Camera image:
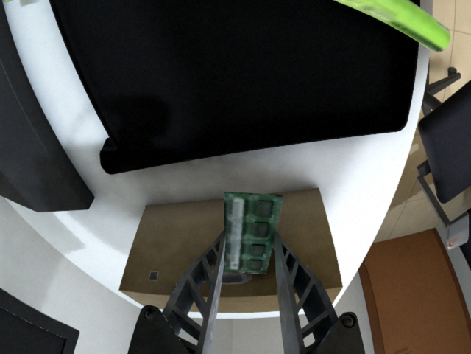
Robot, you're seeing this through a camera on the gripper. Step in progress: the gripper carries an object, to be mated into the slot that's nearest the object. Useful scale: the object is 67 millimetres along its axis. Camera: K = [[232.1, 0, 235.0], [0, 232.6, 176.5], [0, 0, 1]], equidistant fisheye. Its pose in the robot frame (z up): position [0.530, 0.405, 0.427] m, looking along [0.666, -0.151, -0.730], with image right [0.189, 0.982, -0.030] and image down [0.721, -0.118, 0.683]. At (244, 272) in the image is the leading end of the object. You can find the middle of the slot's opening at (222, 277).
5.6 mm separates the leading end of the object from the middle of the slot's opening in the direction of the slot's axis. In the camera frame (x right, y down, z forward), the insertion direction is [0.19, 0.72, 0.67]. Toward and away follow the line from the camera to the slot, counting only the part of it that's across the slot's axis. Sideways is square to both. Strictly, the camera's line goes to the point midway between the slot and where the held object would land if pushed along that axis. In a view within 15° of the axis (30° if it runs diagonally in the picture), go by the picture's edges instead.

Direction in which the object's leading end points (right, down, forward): [-0.04, 0.84, 0.54]
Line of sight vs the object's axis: 34 degrees
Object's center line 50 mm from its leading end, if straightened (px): (229, 233)
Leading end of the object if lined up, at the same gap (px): (220, 274)
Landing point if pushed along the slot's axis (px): (246, 275)
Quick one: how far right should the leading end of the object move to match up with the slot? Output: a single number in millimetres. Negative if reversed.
-15
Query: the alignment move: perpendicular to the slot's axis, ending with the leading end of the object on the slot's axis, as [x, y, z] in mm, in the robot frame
[0.0, -16.7, 0.2]
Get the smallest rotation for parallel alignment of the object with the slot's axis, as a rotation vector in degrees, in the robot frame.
[0, 10, 13]
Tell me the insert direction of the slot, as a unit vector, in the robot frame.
[1.00, 0.00, 0.00]
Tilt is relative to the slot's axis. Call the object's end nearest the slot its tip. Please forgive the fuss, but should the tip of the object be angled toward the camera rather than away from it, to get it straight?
No
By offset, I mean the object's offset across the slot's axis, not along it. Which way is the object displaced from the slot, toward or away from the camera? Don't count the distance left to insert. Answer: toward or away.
toward
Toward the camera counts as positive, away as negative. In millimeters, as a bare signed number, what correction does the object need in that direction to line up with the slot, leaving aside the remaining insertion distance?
-7
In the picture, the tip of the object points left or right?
left
